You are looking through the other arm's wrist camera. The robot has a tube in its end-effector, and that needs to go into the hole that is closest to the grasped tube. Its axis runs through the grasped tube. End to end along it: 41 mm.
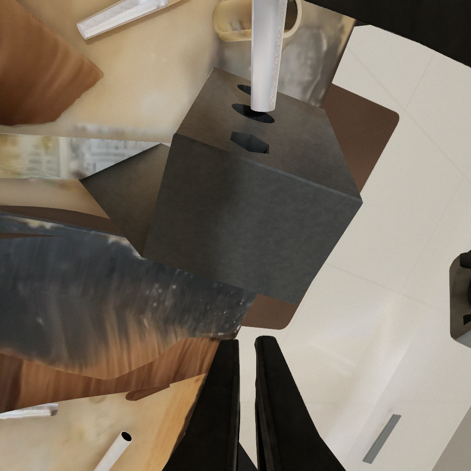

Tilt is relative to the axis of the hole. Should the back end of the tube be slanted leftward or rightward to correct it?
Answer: It should be slanted rightward.
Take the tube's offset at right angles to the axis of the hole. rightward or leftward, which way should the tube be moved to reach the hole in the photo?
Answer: leftward
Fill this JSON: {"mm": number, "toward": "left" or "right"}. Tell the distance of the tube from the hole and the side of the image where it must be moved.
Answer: {"mm": 1.9, "toward": "left"}
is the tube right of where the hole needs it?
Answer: yes
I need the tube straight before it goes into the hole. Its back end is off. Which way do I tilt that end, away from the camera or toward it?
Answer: Away from the camera.
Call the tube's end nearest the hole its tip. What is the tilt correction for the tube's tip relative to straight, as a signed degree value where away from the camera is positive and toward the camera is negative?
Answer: -11°
